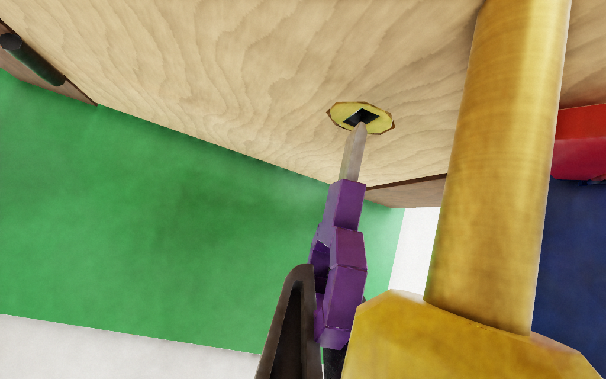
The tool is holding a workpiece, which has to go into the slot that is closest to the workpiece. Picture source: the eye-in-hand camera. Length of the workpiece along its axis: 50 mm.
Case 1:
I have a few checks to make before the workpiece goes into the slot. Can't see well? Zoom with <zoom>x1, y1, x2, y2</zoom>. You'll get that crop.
<zoom>210, 30, 460, 280</zoom>
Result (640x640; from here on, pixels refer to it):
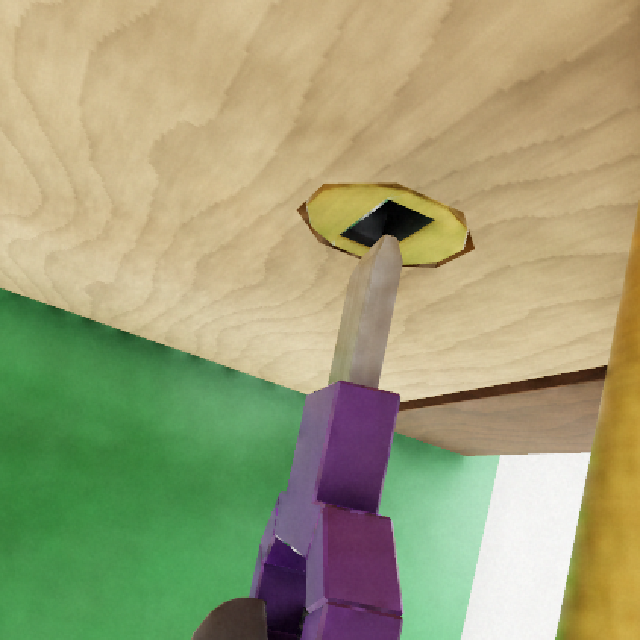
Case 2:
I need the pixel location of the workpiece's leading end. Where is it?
(379, 246)
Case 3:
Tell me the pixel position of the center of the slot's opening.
(383, 227)
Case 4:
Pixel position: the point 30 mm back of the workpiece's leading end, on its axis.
(319, 543)
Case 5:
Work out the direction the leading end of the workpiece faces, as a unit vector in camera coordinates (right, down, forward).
[0.21, -0.97, 0.09]
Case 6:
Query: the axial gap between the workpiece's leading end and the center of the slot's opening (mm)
6.1 mm
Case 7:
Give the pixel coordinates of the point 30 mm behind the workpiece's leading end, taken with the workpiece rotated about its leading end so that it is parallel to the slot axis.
(301, 539)
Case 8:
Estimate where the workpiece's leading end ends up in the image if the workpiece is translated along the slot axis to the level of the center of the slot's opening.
(394, 191)
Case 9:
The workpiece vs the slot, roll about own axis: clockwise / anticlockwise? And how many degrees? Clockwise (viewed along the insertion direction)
anticlockwise, 12.1°
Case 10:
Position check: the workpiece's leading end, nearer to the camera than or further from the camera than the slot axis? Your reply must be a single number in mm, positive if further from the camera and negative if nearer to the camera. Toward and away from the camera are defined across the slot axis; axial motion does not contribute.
-8.4
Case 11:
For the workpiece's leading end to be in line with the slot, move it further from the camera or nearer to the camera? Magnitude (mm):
further, 8.4 mm
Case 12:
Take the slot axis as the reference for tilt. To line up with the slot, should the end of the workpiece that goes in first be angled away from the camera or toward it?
away
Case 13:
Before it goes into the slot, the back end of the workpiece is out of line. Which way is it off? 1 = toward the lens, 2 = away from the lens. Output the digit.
2
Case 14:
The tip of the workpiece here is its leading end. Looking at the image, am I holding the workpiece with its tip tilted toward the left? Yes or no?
Yes
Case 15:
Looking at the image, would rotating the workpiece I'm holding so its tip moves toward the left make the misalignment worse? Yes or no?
Yes
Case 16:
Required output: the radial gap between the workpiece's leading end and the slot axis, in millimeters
8.4 mm
